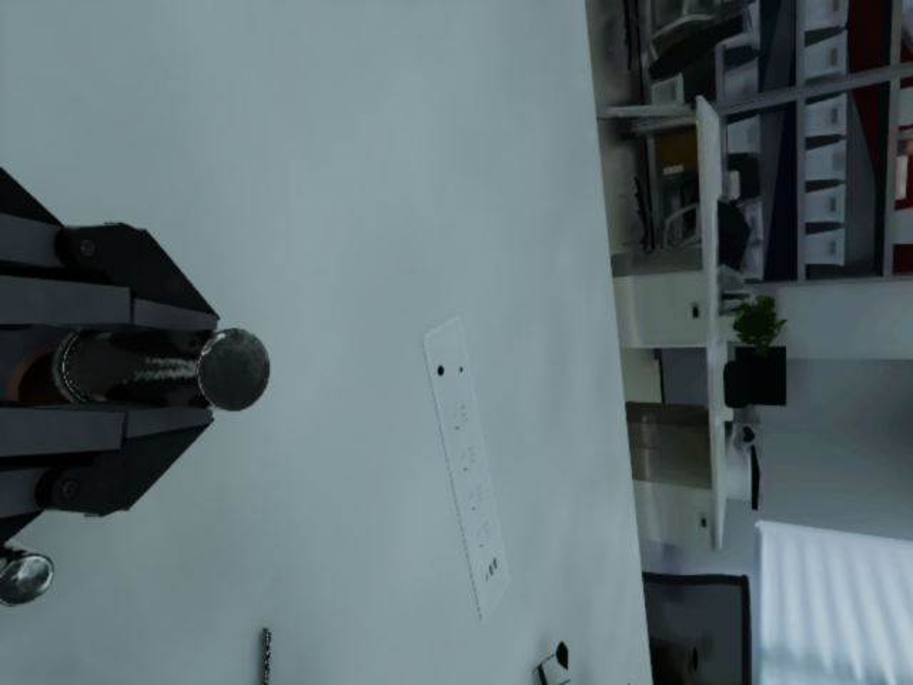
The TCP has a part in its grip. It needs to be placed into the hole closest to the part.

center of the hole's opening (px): (72, 391)
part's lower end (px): (100, 366)
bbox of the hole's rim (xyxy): [17, 348, 118, 434]
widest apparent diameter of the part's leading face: 96 px
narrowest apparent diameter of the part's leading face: 85 px
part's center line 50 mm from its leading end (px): (199, 368)
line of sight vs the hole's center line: 22 degrees
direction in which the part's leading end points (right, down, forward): [-0.86, 0.01, 0.51]
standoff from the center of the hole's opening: 15.5 mm
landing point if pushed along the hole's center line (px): (76, 365)
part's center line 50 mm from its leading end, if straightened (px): (197, 368)
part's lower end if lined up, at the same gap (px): (95, 393)
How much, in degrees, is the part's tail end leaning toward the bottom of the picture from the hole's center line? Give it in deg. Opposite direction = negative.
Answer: 0
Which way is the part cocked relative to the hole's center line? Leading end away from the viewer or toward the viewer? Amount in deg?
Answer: toward, 1 degree
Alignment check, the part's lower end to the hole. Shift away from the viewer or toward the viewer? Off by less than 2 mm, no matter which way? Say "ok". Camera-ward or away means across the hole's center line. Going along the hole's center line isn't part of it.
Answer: ok
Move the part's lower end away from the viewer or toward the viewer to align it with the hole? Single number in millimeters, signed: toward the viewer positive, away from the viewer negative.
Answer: +0.2
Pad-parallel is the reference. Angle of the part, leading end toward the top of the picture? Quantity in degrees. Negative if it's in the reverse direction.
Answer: 0
